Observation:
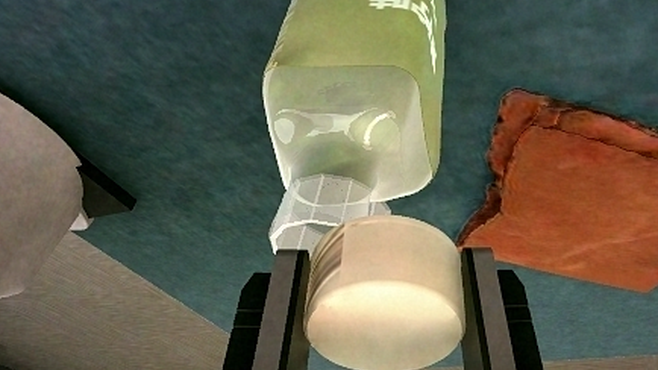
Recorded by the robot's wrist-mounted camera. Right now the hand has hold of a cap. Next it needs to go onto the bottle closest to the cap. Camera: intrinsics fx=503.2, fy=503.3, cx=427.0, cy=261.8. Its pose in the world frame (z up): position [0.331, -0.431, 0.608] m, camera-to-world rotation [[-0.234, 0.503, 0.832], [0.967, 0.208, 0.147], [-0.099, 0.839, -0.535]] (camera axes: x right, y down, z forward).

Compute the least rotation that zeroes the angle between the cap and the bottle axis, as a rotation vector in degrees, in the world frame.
[5, 11, 0]
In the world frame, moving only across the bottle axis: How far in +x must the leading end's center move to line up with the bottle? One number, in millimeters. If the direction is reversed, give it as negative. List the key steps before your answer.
Move right ≈ -16.5 mm, along [-0.01, 1.00, 0.00]
Move away from the camera ≈ 15.2 mm, along [1.00, 0.01, 0.00]
x: -16.5 × -0.01 + 15.2 × 1.0 = 15.4 mm
Final answer: 15.4
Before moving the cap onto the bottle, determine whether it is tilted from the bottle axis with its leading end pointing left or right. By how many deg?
left, 5°
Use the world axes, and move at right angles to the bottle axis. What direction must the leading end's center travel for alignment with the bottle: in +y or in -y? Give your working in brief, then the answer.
Move right ≈ -16.5 mm, along [-0.01, 1.00, 0.00]
Move away from the camera ≈ 15.2 mm, along [1.00, 0.01, 0.00]
y: -16.5 × 1.0 + 15.2 × 0.01 = -16.3 mm
Final answer: -y
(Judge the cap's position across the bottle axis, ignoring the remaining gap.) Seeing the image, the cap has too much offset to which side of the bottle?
The right
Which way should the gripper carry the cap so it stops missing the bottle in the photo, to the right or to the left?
It should carry it to the left.
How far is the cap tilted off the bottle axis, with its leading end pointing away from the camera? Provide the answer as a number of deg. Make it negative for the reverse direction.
11
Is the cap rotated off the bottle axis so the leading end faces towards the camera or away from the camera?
away
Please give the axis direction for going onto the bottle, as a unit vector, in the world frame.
[0.00, 0.00, -1.00]
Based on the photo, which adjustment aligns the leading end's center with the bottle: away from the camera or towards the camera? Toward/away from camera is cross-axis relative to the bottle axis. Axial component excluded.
away
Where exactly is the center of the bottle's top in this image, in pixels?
(327, 254)
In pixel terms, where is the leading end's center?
(386, 269)
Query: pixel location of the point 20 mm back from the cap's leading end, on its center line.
(385, 334)
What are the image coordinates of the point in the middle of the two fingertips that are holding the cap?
(385, 287)
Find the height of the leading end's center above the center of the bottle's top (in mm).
10.1 mm
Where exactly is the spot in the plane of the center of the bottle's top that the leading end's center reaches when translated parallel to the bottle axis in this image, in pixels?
(392, 237)
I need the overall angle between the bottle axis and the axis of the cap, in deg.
12°
